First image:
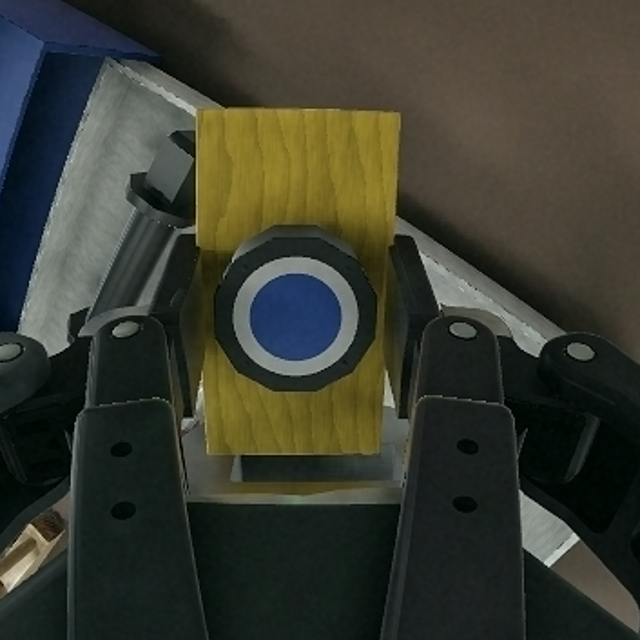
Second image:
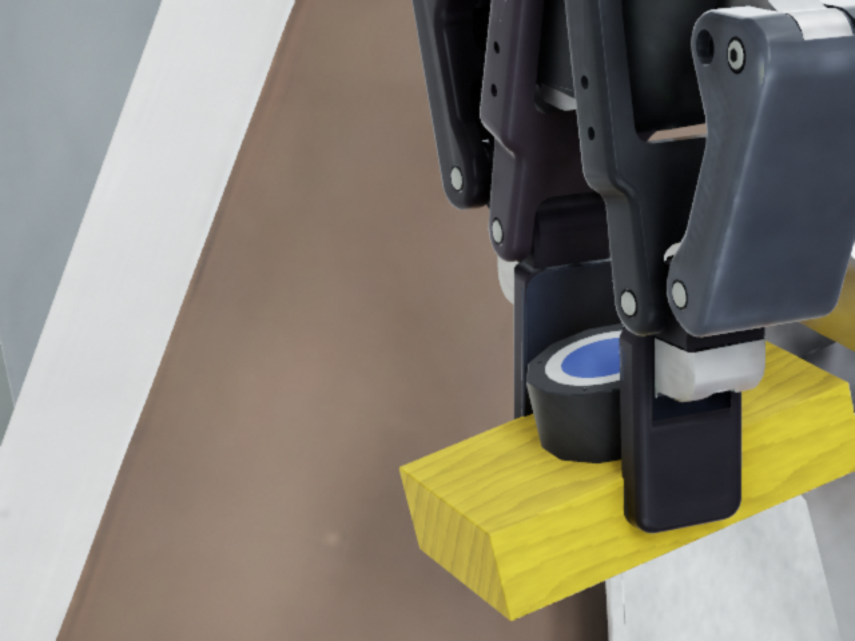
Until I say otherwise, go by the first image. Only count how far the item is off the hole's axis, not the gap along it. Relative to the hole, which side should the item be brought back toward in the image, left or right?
Right

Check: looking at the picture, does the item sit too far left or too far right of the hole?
Too far left

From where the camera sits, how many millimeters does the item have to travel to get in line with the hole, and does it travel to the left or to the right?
5.6 mm, to the right

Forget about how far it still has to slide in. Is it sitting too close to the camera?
No

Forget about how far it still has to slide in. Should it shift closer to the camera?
Yes

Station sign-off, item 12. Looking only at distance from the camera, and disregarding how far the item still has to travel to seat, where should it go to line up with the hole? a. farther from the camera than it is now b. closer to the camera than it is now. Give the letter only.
b

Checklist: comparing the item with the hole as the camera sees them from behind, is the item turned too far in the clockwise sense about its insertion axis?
No

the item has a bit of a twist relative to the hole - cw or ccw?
ccw

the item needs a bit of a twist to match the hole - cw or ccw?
cw
